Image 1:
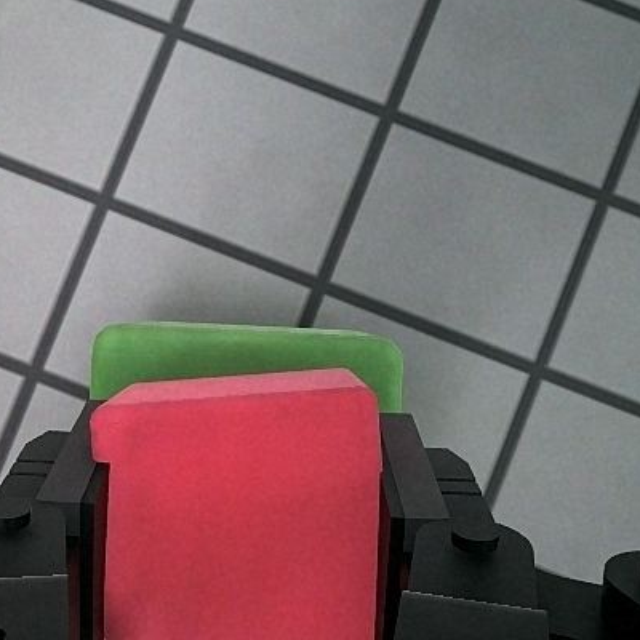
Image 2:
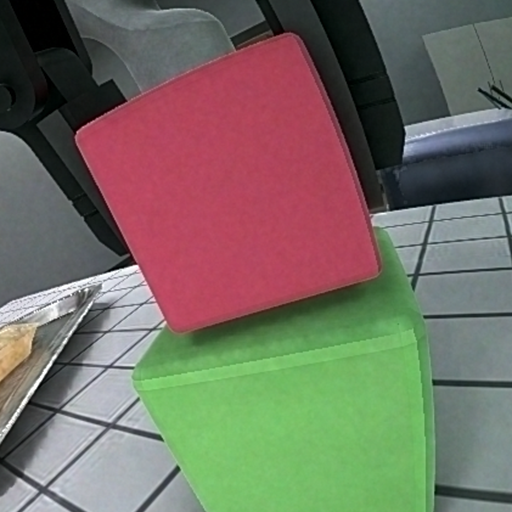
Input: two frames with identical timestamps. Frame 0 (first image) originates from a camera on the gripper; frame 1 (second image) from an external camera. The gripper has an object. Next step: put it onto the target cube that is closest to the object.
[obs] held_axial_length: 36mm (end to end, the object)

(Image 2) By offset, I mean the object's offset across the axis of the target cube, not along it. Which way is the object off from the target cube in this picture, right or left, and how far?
Right, 1.0 mm
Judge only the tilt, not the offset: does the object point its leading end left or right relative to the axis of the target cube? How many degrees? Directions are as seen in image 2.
0 degrees
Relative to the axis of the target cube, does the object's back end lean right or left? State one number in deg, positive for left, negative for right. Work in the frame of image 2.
0
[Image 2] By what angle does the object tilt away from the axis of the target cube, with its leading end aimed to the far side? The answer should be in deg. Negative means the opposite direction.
1
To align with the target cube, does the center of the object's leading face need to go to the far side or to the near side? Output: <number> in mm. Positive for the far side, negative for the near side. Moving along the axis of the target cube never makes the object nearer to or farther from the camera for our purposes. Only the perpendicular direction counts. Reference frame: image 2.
0.6
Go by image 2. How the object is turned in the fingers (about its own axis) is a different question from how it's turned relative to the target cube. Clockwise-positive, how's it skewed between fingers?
-7°
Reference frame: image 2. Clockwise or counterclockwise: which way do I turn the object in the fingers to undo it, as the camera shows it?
clockwise
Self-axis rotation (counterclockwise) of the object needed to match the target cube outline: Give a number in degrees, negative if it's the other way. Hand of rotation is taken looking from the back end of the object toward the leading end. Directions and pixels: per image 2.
-7
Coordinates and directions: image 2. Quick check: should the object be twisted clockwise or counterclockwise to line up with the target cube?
clockwise
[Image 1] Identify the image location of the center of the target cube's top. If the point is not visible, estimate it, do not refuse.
(240, 486)
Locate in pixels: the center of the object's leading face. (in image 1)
(247, 492)
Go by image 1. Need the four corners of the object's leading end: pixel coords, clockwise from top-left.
(125, 383), (352, 366), (371, 601), (141, 618)
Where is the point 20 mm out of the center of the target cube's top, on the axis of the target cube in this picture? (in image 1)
(238, 510)
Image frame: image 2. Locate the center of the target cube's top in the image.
(275, 283)
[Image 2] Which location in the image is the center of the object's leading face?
(275, 268)
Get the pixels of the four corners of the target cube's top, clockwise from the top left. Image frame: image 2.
(201, 270), (380, 220), (418, 313), (124, 372)
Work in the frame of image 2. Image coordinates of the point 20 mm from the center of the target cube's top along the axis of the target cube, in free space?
(237, 185)
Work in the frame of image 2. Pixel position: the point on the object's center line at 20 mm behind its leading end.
(236, 169)
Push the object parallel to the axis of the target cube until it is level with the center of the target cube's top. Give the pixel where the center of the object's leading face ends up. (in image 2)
(280, 282)
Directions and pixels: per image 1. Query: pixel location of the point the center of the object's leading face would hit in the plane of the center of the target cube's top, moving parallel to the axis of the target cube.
(248, 489)
